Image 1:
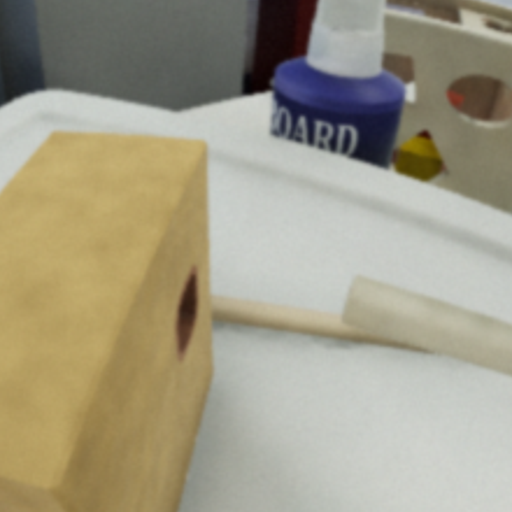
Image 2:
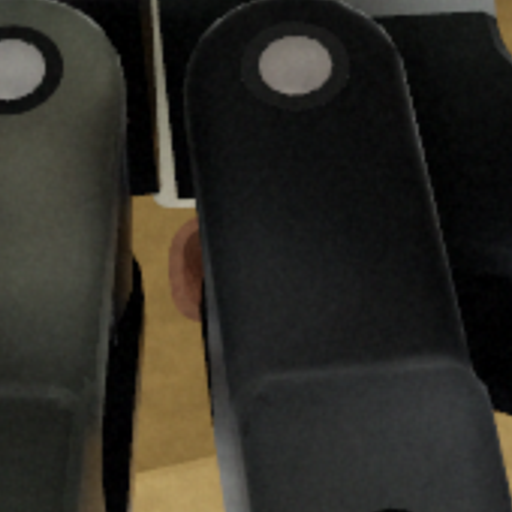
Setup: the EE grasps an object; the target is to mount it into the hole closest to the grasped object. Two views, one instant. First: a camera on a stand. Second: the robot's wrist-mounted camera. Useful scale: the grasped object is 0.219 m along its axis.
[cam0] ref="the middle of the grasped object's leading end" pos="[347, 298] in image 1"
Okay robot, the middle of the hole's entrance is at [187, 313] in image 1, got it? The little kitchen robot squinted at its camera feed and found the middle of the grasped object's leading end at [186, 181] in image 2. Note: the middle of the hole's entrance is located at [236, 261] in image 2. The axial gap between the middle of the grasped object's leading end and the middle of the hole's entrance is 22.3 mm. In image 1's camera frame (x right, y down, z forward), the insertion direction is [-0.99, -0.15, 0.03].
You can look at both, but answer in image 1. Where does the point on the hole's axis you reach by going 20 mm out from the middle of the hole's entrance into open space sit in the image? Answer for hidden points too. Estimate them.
[323, 334]
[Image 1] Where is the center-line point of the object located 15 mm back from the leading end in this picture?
[454, 331]
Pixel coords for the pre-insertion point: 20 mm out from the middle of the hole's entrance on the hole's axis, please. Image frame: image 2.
[185, 128]
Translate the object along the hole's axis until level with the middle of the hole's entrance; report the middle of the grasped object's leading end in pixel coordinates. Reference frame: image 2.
[244, 329]
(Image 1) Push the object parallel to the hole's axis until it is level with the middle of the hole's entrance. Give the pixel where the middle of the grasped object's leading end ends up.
[185, 274]
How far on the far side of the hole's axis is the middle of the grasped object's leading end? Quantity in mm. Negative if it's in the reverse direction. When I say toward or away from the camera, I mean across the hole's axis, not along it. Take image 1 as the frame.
-5.5
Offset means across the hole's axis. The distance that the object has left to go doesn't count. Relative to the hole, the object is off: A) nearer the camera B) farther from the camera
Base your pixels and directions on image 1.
A
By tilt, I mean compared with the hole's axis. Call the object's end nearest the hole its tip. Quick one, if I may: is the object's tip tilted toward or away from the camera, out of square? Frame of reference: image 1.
Away
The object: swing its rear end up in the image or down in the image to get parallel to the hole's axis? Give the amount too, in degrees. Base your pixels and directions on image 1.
Up, 8°
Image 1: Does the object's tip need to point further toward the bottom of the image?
Yes
